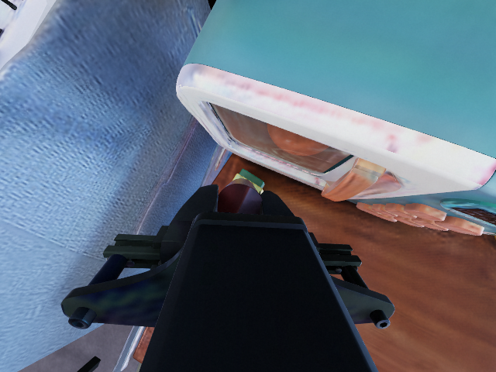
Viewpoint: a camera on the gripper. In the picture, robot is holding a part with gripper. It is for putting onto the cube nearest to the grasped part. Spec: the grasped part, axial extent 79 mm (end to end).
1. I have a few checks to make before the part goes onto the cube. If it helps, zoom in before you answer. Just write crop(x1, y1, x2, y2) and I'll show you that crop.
crop(180, 140, 290, 250)
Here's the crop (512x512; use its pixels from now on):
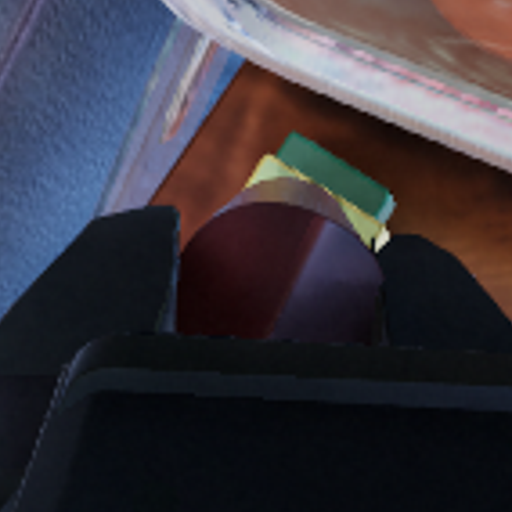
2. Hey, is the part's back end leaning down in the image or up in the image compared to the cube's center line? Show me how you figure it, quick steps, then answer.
Leading end at (284, 244)
50 mm back along its center line: (278, 287)
If it were straight, that would be at (228, 224)
The difference has a component of 62.4 px down in the image
At about 7.08 px/mm, that's 62.4 / 7.08 = 8.8 mm
Its back end leans asin(8.8 / 50) = 10° that way, so its leading end points up in the image
Answer: Down
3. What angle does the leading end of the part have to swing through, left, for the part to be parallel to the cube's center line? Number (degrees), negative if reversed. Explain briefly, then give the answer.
Leading end at (284, 244)
50 mm back along its center line: (278, 287)
If it were straight, that would be at (228, 224)
The difference has a component of 49.0 px right
At about 6.97 px/mm, that's 49.0 / 6.97 = 7.0 mm
Its back end leans asin(7.0 / 50) = 8° that way, so its leading end points left
Answer: -8
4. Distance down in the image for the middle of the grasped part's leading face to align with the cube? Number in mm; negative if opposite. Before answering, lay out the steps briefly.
Leading end at (284, 244), cube at (288, 247)
Gap along the axis ≈ 5.8 mm
Pushed straight on, it lands at (288, 246)
Its miss has a component of 1.7 px up in the image
Scale that way ≈ 4.84 px/mm
Offset = 1.7 / 4.84 = 0.4 mm
Answer: +0.4
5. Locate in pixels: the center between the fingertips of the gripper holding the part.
(275, 296)
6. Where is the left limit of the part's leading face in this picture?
(216, 246)
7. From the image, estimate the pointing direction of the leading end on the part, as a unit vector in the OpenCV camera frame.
[-0.02, -0.08, 1.00]
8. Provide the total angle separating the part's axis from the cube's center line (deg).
13°
